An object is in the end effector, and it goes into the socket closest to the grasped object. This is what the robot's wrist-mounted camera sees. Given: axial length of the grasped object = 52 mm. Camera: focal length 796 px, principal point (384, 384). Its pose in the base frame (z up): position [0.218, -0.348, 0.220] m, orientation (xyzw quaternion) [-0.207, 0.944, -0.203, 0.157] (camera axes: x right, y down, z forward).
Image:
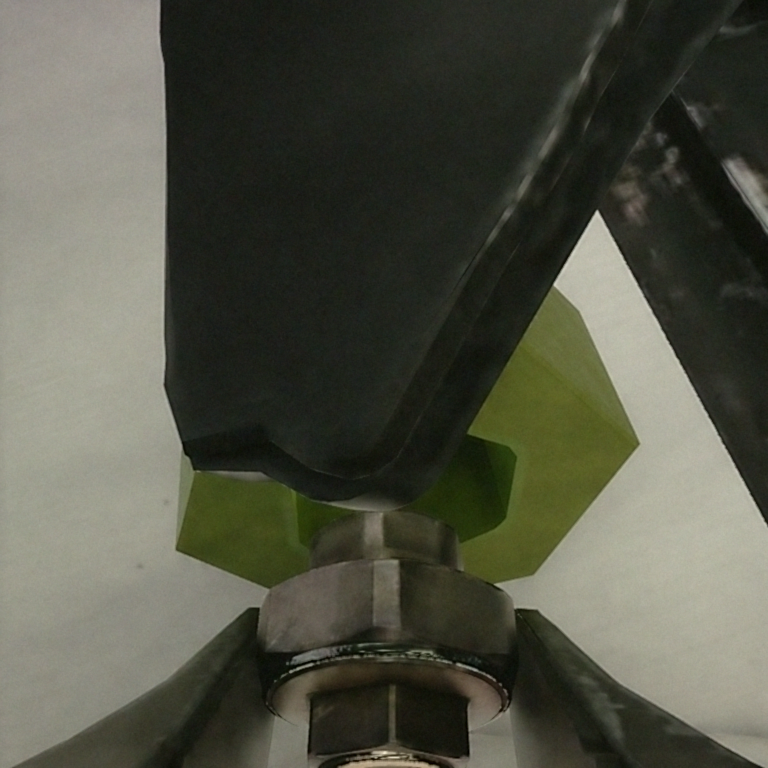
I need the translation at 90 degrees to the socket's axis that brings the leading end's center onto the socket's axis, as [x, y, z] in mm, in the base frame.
[-3.4, -2.3, -1.4]
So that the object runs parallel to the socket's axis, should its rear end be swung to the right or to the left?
right
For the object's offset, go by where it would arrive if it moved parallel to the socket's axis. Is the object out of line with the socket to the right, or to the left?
left
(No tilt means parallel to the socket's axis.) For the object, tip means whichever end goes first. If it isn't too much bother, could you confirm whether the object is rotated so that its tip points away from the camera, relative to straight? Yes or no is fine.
No
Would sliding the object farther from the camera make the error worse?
No
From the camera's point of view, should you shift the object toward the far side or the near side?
The far side
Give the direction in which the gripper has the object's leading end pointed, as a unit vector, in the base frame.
[0.49, -0.84, -0.23]
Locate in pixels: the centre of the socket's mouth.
(404, 500)
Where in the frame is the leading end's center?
(387, 542)
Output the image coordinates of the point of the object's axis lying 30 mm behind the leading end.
(386, 715)
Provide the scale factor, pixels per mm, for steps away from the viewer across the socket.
3.1
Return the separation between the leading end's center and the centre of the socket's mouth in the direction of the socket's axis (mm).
8.9 mm
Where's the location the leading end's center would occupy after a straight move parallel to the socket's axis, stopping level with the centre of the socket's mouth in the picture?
(381, 502)
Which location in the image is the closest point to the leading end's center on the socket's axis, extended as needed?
(411, 541)
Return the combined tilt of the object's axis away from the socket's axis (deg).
9°
